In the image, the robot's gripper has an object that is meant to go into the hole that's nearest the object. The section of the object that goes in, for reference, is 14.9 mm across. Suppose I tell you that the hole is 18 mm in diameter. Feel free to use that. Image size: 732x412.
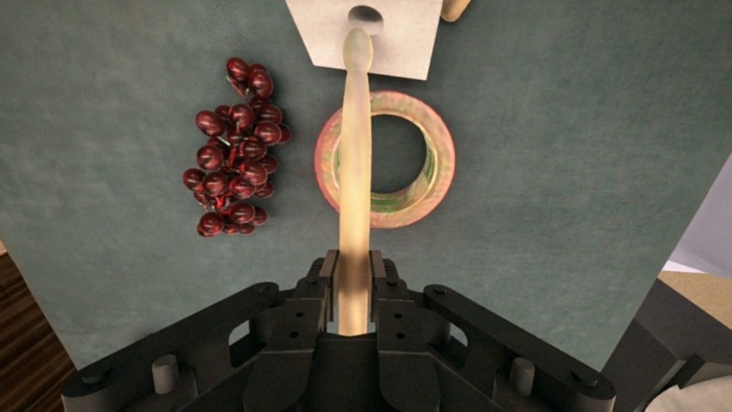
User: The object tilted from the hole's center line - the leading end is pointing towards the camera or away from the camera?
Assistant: Towards
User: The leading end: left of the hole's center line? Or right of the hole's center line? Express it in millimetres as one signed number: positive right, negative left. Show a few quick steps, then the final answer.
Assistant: Leading end at [358, 27], hole at [365, 20]
Gap along the axis ≈ 4.6 mm
Pushed straight in, it lands at [359, 18]
Its miss has a component of 6.3 px left
Scale that way ≈ 2.08 px/mm
Offset = 6.3 / 2.08 = 3.0 mm
=> -3.0
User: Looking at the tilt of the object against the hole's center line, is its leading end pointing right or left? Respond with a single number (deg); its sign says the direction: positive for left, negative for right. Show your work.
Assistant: Leading end at [358, 27]
50 mm back along its center line: [356, 133]
If it were straight, that would be at [336, 124]
The difference has a component of 22.0 px right
At about 2.05 px/mm, that's 22.0 / 2.05 = 10.7 mm
Its tail end leans asin(10.7 / 50) = 12° that way, so its leading end points left
=> 12
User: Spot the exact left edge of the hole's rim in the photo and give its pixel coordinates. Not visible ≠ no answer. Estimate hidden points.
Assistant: [348, 14]
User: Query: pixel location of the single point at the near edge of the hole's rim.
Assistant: [369, 6]
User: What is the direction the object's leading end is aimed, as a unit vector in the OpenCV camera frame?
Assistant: [0.02, -0.99, -0.17]
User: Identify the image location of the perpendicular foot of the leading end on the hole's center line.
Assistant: [364, 29]
